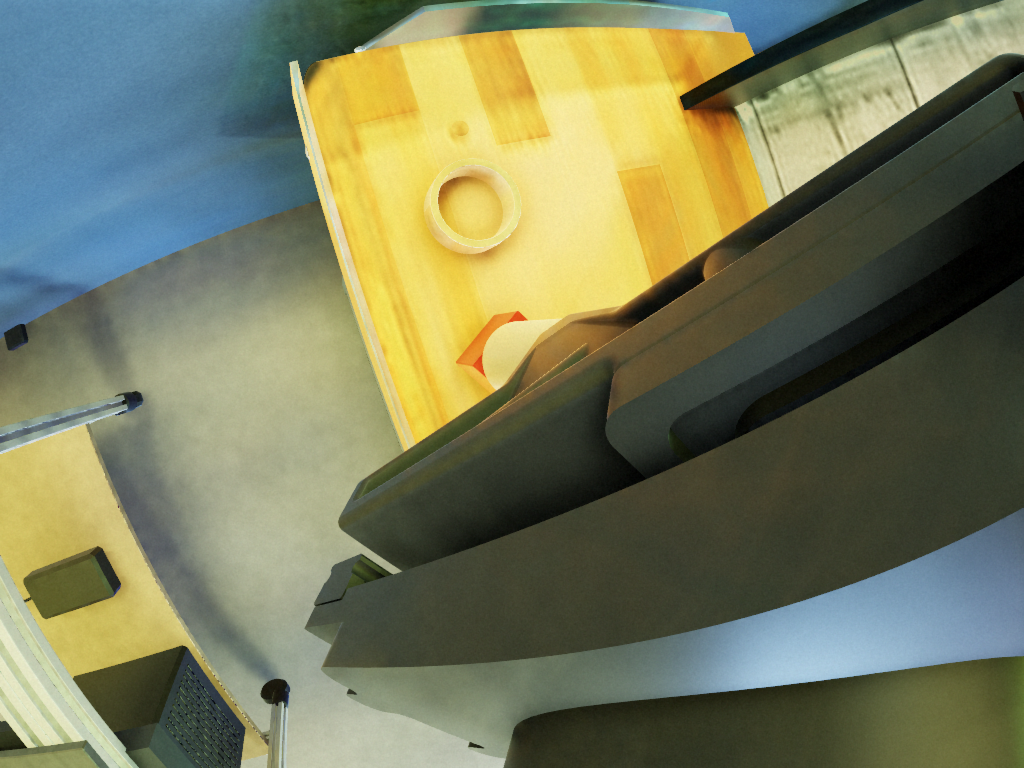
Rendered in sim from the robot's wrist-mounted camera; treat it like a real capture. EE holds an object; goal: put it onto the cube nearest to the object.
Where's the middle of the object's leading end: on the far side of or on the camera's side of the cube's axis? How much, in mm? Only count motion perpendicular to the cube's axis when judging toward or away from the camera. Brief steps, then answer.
Leading end at [518, 359], cube at [522, 361]
Gap along the axis ≈ 2.2 mm
Pushed straight on, it lands at [516, 359]
Its miss has a component of 7.0 px towards the camera
Scale that way ≈ 2.44 px/mm
Offset = 7.0 / 2.44 = 2.9 mm
=> Camera's side, 2.9 mm

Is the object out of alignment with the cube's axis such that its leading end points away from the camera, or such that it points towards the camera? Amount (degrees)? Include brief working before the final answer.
Leading end at [518, 359]
10 mm back along its center line: [527, 360]
If it were straight, that would be at [527, 360]
The difference has a component of 0.2 px away from the camera
At about 2.58 px/mm, that's 0.2 / 2.58 = 0.1 mm
Its tail end leans asin(0.1 / 10) = 1° that way, so its leading end points towards the camera
=> Towards, 1°
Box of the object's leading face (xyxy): [481, 321, 552, 397]
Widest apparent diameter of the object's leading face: 76 px
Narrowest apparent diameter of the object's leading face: 70 px
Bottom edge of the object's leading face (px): [514, 397]
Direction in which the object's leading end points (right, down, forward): [-0.34, -0.09, 0.94]
